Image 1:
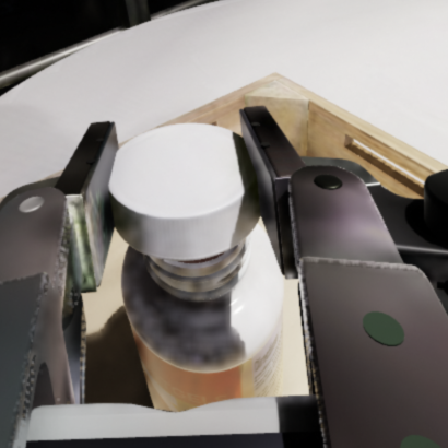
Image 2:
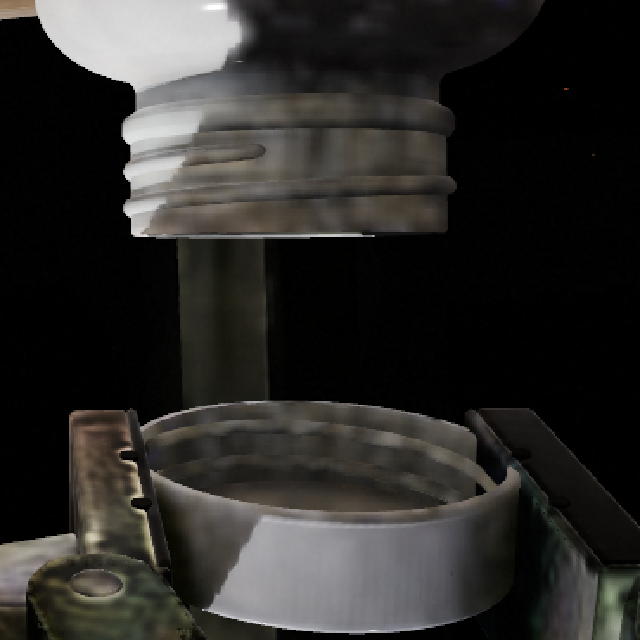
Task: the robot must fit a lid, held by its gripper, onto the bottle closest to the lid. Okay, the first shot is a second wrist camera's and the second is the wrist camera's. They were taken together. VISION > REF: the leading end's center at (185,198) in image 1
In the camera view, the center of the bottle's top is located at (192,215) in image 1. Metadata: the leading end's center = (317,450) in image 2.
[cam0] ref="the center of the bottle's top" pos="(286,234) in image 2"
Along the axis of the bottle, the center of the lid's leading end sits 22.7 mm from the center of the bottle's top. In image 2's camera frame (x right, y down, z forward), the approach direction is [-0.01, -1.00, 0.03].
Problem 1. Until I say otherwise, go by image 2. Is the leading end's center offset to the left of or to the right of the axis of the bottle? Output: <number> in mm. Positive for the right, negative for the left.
3.0

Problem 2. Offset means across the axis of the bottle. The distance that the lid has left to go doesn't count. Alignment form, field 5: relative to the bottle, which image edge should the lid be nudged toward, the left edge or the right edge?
Left edge

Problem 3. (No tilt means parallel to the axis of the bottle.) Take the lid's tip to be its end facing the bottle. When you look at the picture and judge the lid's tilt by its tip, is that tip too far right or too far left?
The tip is too far right.

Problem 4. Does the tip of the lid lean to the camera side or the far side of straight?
It leans to the camera side, by 10°.

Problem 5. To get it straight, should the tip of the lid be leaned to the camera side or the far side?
Lean it 10° to the far side.

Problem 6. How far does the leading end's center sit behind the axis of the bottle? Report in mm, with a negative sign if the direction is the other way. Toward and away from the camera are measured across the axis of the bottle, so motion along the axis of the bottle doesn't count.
-12.4

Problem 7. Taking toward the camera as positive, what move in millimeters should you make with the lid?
-12.4 mm
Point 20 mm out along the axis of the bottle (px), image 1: (185,169)
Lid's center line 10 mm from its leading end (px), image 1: (181,165)
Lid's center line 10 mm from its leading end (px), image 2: (315,543)
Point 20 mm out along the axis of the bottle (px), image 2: (288,412)
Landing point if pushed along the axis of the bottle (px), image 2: (314,232)
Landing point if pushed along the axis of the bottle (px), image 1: (193,253)
